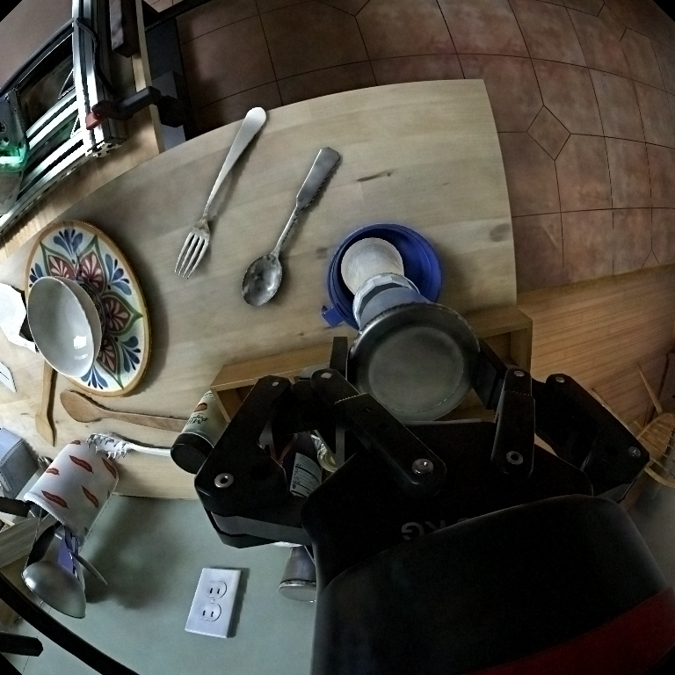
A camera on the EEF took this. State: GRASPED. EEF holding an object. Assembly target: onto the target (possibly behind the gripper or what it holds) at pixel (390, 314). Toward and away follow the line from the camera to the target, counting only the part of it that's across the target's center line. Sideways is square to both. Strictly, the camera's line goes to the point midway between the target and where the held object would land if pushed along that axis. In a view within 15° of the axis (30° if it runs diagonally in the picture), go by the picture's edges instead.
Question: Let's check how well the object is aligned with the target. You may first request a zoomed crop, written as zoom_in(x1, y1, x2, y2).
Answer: zoom_in(310, 240, 490, 420)
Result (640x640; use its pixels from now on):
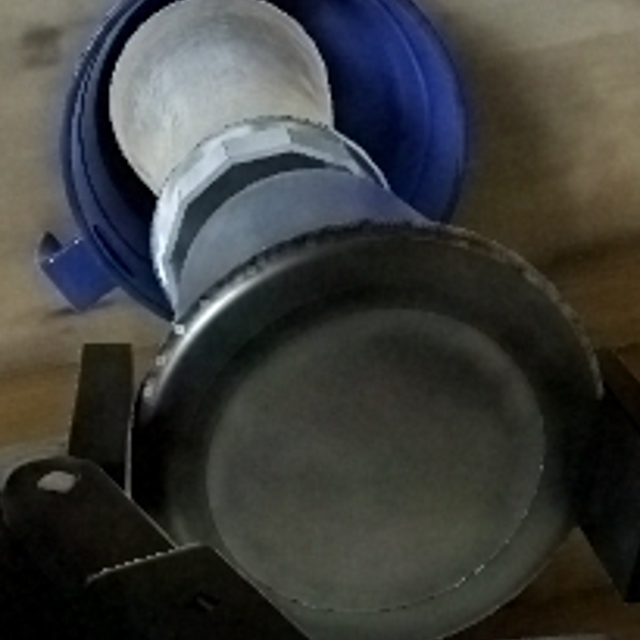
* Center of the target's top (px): [284, 263]
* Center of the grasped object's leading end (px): [311, 299]
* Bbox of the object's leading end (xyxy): [178, 168, 441, 419]
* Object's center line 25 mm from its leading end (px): [333, 353]
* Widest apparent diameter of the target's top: 242 px
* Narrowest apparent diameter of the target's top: 224 px
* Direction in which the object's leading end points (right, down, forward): [0.03, -0.39, 0.92]
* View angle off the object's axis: 22°
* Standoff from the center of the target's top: 2.9 mm
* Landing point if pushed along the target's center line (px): [309, 292]
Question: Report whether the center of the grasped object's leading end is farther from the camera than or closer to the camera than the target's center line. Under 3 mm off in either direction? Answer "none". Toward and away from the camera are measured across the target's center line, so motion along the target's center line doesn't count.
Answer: Farther
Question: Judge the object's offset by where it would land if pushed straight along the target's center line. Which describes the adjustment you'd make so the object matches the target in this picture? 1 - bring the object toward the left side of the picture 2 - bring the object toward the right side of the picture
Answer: 1
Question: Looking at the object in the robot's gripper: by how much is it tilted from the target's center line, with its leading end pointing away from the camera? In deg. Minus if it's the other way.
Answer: 2
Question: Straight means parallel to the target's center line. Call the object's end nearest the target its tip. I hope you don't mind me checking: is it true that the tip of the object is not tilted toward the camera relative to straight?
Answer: Yes
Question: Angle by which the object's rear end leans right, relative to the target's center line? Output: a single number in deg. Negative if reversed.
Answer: 0
